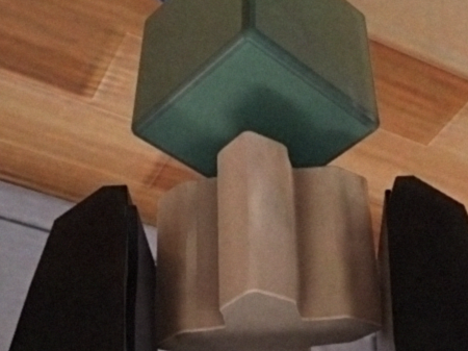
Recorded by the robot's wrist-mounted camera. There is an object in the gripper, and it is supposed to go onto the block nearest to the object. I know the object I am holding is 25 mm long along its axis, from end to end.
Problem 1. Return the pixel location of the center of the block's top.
x=255, y=132

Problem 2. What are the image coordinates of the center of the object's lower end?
x=262, y=188

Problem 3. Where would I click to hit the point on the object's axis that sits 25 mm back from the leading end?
x=268, y=338

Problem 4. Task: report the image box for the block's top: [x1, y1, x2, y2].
[126, 30, 384, 215]

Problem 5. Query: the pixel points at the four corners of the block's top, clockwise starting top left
x=126, y=136, x=248, y=30, x=384, y=128, x=262, y=215

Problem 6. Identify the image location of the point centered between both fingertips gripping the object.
x=263, y=218

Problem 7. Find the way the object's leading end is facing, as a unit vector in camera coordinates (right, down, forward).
[-0.05, -0.86, 0.52]

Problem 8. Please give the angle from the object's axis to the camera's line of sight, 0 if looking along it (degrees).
60°

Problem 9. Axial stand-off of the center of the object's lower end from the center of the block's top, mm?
7.4 mm

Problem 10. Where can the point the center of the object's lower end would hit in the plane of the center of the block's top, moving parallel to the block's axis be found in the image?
x=261, y=154

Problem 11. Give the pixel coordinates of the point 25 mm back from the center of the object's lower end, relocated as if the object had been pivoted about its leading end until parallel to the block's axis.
x=265, y=322

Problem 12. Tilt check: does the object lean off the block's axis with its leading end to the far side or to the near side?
near side

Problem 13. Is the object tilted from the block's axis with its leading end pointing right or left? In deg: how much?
left, 1°

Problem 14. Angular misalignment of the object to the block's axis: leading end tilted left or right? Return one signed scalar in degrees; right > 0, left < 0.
-1

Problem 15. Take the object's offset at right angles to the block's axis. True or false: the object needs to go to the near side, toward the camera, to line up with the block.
True

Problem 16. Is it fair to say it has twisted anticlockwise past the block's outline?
Yes
